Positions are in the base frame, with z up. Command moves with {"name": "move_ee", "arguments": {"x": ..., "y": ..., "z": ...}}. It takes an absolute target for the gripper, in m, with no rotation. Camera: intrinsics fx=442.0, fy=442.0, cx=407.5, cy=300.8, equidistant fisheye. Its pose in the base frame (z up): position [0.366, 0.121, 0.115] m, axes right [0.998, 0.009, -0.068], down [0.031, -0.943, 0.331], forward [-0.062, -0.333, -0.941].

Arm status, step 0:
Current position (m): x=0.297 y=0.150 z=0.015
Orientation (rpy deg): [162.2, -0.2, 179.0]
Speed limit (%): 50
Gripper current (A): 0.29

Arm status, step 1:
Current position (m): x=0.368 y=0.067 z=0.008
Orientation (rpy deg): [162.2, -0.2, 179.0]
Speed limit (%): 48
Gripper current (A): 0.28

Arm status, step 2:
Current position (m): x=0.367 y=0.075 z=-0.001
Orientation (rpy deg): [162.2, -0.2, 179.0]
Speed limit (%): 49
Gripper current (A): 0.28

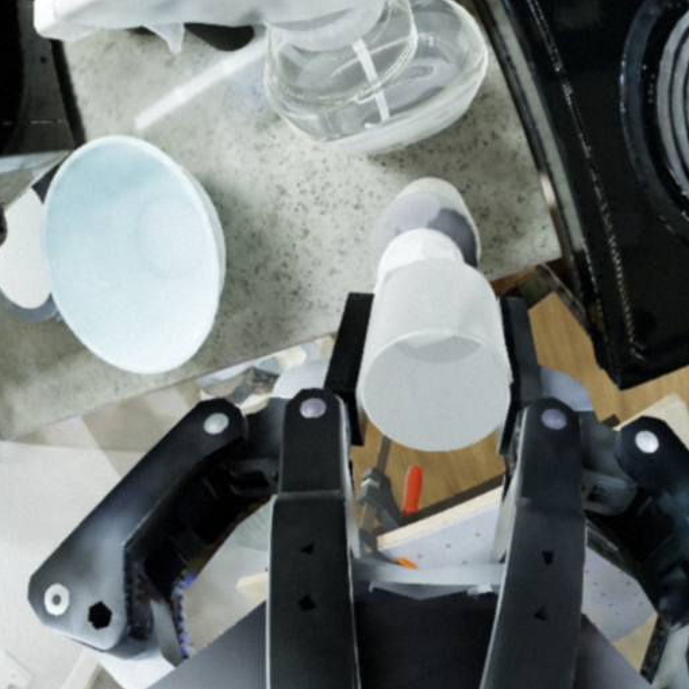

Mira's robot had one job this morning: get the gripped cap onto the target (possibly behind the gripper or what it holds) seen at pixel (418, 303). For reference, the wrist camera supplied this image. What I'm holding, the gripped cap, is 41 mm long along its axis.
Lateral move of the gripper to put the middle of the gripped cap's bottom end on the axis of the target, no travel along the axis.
{"name": "move_ee", "arguments": {"x": 0.361, "y": 0.077, "z": -0.001}}

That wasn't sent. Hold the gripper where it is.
{"name": "move_ee", "arguments": {"x": 0.367, "y": 0.075, "z": -0.001}}

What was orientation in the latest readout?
[162.2, -0.2, 179.0]

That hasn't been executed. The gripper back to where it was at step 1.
{"name": "move_ee", "arguments": {"x": 0.368, "y": 0.067, "z": 0.008}}
